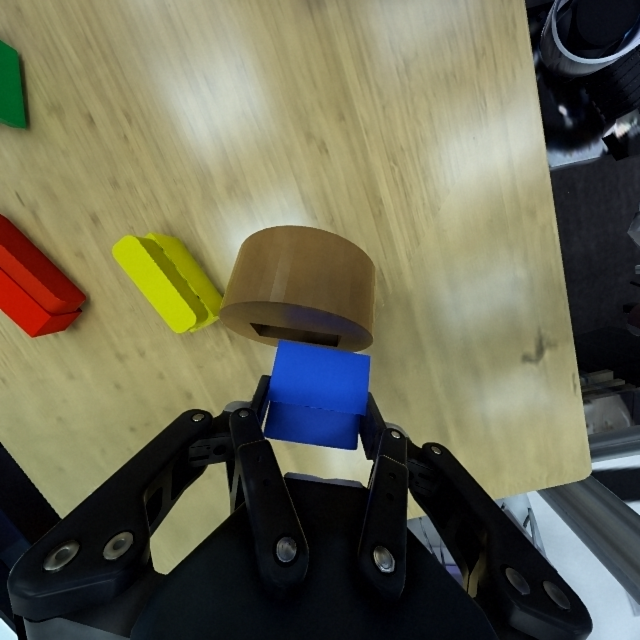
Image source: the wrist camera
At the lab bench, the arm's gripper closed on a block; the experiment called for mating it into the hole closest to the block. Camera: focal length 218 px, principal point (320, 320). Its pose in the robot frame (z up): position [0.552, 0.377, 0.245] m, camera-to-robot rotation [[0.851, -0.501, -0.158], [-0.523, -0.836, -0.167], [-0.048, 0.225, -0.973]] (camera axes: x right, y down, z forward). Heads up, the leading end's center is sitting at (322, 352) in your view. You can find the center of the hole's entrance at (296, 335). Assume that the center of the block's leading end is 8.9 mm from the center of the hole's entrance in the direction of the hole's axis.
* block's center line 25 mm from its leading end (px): (317, 387)
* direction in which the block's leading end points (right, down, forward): [0.15, -0.93, 0.35]
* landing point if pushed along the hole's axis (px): (324, 340)
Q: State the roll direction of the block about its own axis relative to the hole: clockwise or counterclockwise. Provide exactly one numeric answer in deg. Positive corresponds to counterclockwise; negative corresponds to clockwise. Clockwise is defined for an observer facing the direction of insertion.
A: -5.5
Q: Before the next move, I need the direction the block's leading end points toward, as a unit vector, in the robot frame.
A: [0.53, 0.64, -0.55]
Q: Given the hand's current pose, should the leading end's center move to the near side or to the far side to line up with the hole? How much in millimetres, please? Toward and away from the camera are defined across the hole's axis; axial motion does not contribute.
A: Unclear from this view: somewhere between 11.0 mm to the near side and 1.0 mm to the far side. A closer look or another angle would help.
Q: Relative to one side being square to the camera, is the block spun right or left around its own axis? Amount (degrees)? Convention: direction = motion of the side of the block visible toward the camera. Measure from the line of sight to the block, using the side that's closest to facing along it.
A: right, 6.2°
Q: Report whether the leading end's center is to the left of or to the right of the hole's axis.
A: right
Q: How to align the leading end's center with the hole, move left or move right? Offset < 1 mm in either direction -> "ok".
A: left
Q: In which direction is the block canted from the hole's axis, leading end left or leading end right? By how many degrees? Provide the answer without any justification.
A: right, 0.5°
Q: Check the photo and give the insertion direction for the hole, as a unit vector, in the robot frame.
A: [0.52, 0.64, -0.56]
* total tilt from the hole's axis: 0.8°
